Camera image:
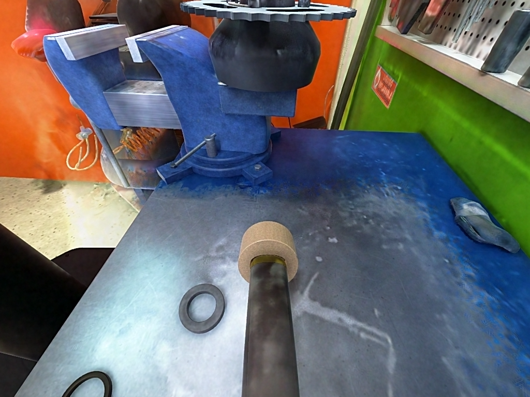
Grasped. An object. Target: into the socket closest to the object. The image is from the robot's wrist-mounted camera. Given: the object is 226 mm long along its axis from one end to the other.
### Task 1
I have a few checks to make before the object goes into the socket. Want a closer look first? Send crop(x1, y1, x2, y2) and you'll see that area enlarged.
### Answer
crop(180, 197, 380, 397)
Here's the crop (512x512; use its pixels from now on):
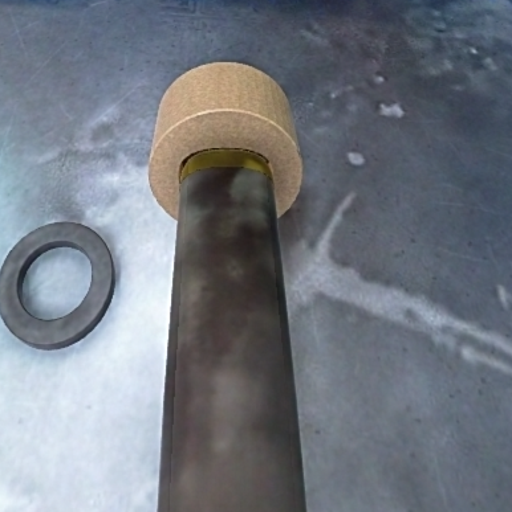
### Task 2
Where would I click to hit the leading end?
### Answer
(226, 170)
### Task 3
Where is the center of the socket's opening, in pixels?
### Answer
(225, 176)
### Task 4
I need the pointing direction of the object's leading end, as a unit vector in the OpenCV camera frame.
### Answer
[0.00, -0.38, 0.93]
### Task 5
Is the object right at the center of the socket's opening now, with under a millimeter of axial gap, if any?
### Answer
Yes
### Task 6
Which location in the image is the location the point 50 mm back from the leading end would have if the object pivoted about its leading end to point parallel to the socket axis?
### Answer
(229, 299)
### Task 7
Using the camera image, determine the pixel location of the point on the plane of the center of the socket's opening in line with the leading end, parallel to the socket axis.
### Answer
(226, 169)
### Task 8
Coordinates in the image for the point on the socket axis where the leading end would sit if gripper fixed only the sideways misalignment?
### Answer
(225, 176)
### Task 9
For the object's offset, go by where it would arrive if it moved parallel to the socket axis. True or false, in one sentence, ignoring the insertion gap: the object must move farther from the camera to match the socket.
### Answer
True, it must move farther from the camera.
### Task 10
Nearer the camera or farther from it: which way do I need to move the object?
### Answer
Farther from it.
